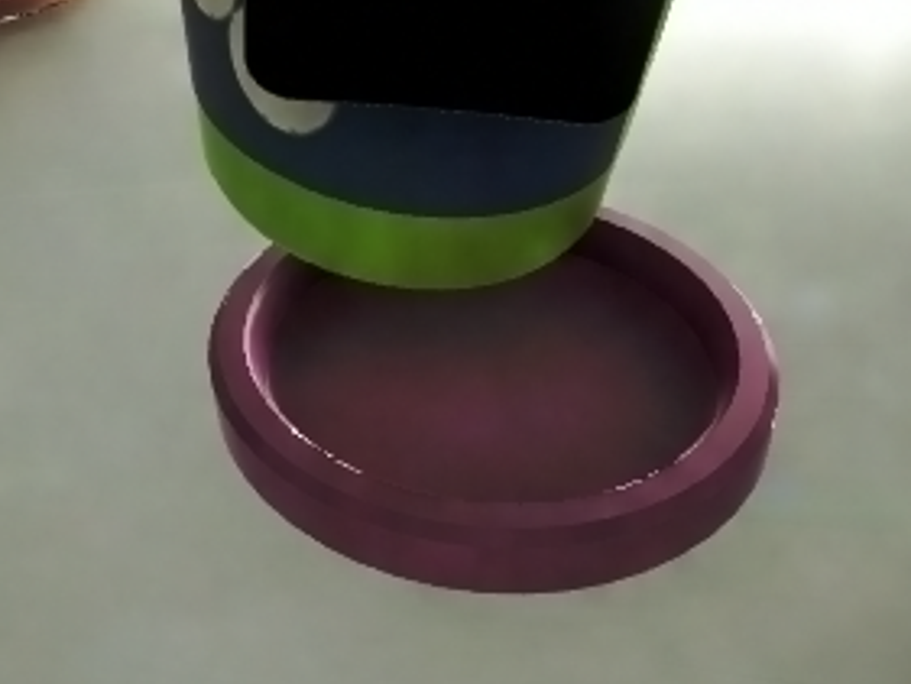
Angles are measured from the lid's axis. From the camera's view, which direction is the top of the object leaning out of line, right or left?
Right

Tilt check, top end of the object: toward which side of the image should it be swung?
Left

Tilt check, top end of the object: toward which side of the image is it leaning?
Right

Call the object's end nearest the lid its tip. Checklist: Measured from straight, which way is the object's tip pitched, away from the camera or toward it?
The tip is pitched 6° away from the camera.

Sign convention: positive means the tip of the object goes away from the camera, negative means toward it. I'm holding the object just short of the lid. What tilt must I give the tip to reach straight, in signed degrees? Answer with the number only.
-6

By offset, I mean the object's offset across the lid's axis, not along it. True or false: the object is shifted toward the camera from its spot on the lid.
False

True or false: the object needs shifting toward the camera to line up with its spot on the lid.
True

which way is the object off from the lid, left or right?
left

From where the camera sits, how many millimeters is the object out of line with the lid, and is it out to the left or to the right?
7.7 mm, to the left
